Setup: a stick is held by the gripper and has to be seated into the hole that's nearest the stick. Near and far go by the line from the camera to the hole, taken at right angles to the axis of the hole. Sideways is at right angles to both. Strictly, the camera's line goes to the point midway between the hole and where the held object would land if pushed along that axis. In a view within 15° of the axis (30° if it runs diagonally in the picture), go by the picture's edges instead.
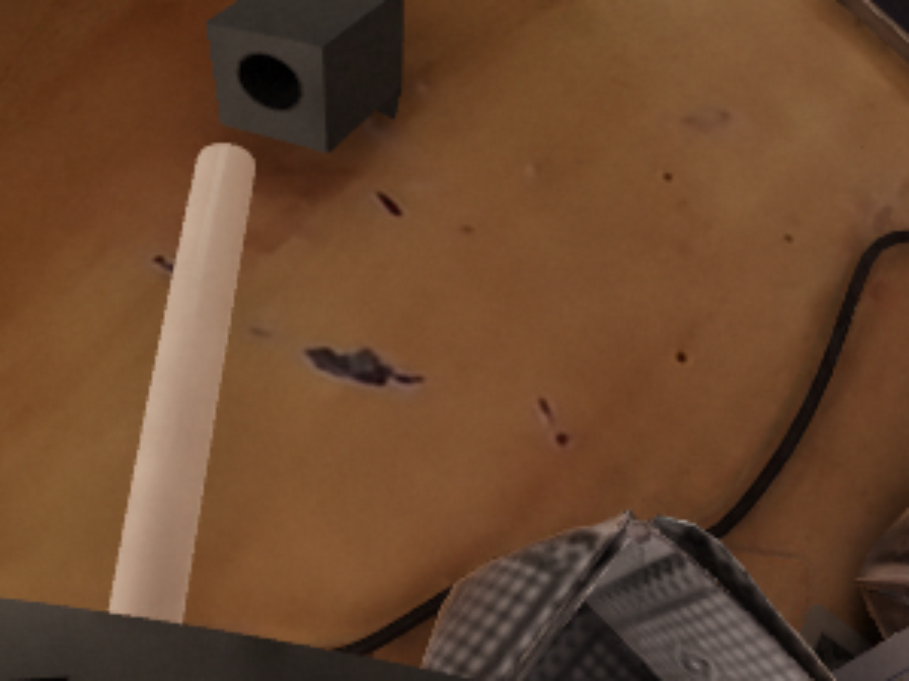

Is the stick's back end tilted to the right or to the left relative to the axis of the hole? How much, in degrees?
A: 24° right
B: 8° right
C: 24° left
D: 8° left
A
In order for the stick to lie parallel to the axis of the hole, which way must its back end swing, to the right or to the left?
Left
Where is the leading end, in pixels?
(226, 162)
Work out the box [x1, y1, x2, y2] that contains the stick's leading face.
[197, 142, 255, 181]
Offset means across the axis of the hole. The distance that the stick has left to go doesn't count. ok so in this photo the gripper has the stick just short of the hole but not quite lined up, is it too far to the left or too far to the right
too far to the right
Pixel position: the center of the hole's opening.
(269, 82)
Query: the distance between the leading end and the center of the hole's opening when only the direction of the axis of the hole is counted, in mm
29
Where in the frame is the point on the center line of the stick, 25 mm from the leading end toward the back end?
(213, 254)
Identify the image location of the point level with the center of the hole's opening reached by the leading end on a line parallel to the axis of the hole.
(303, 96)
